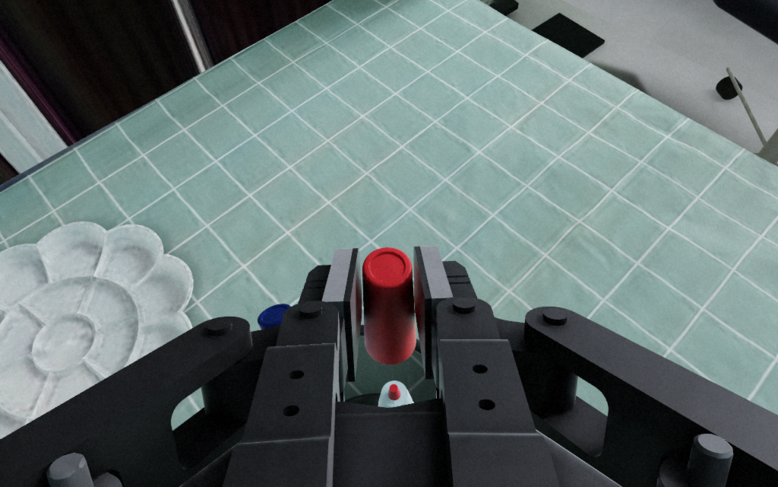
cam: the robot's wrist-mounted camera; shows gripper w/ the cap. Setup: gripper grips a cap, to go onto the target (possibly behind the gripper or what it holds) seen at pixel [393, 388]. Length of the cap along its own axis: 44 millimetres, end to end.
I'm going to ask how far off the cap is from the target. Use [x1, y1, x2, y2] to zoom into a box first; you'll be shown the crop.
[310, 270, 450, 410]
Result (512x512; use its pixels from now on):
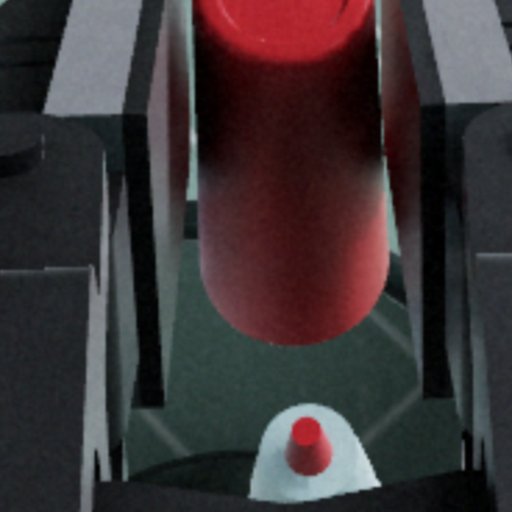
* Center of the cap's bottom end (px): [294, 258]
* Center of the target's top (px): [306, 431]
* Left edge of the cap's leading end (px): [200, 268]
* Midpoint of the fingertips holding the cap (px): [284, 62]
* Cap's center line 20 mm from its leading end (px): [289, 150]
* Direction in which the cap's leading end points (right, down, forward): [0.02, 0.60, 0.80]
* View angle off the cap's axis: 26.3 deg
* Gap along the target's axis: 0.024 m
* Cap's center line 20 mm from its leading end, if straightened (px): [284, 165]
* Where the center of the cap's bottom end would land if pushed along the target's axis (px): [304, 349]

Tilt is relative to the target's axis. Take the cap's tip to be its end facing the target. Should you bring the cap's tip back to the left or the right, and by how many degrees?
The right, 1.7°

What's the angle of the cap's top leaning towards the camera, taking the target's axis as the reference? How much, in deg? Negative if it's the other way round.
-3.8

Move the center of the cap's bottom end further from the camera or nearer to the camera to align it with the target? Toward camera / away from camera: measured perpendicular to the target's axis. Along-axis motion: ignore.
Nearer

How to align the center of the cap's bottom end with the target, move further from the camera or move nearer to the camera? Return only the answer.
Nearer
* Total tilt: 4.2 deg
